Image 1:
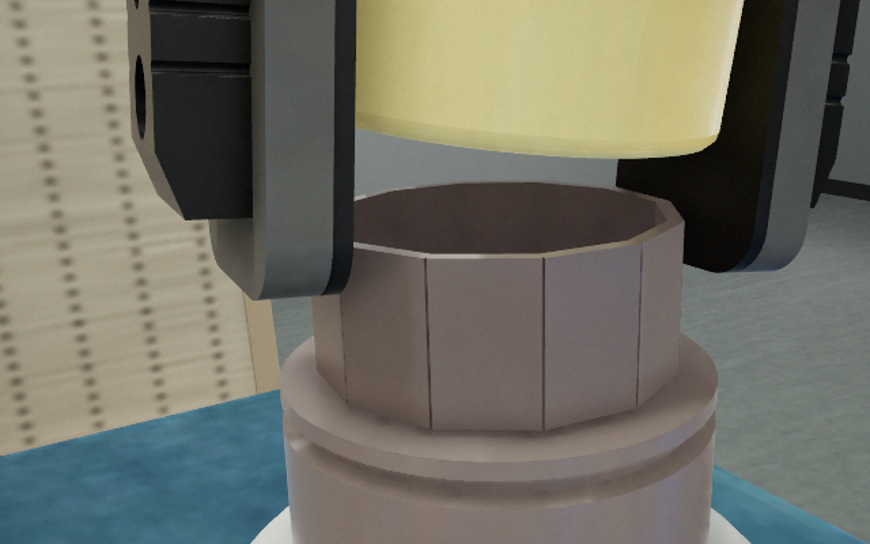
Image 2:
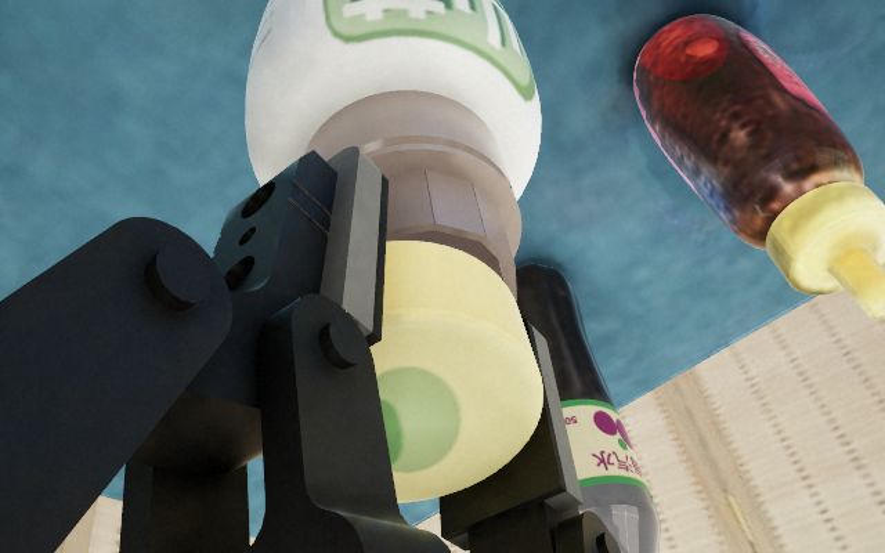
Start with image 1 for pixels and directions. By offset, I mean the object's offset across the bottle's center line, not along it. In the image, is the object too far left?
No
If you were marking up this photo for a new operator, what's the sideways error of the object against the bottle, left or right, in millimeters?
Right, 0.7 mm
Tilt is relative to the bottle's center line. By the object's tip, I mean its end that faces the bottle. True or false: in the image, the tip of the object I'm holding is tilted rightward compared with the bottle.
False
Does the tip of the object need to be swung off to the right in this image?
Yes.
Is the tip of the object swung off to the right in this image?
No.
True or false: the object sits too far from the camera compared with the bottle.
True
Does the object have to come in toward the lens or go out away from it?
in
